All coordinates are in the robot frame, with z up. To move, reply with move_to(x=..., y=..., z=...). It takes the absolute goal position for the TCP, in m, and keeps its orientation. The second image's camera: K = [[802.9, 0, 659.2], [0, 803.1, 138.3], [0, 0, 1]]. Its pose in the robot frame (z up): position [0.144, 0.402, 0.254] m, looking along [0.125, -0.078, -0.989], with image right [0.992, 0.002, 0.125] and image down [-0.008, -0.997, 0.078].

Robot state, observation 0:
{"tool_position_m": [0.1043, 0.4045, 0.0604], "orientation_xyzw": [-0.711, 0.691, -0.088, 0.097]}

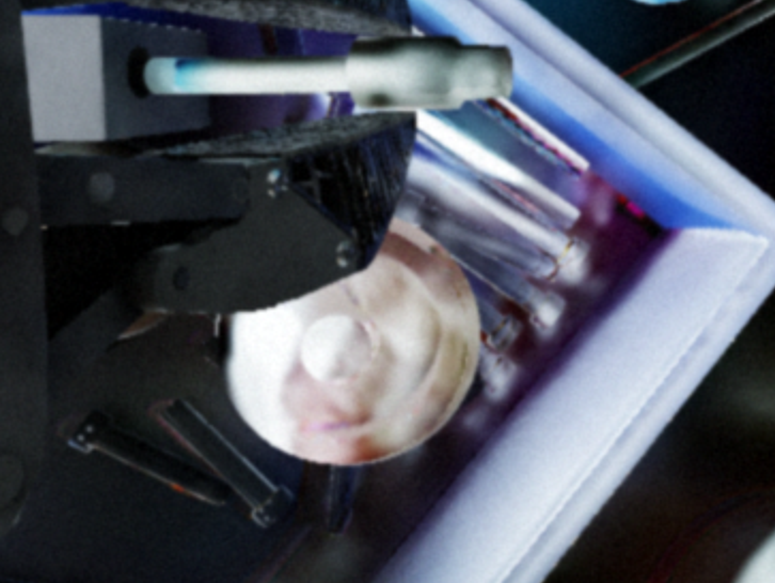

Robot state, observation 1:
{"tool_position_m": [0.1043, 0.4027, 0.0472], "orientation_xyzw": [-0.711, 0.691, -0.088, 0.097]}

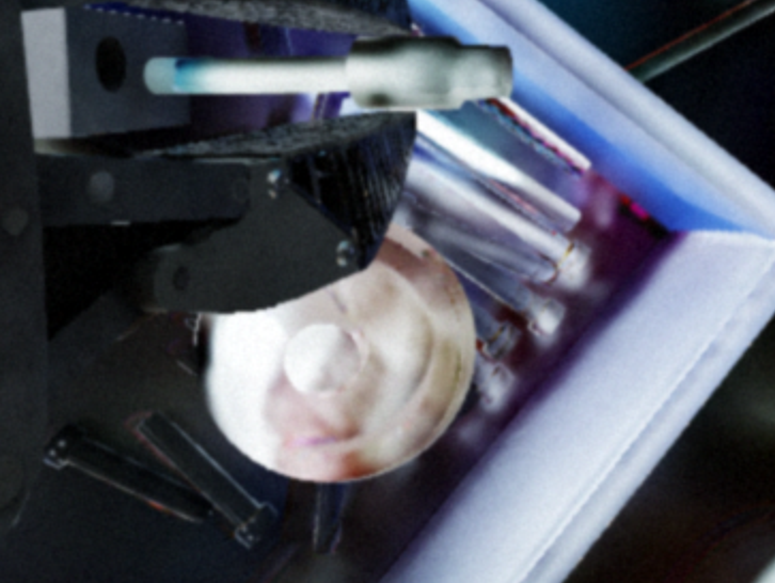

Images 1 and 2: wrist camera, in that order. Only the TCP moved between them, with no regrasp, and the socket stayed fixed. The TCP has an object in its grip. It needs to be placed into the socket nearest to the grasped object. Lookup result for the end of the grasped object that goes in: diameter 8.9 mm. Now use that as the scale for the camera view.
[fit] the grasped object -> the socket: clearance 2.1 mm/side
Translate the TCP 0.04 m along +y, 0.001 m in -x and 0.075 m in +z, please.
move_to(x=0.1033, y=0.4427, z=0.1222)

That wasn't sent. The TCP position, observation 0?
[0.1043, 0.4045, 0.0604]
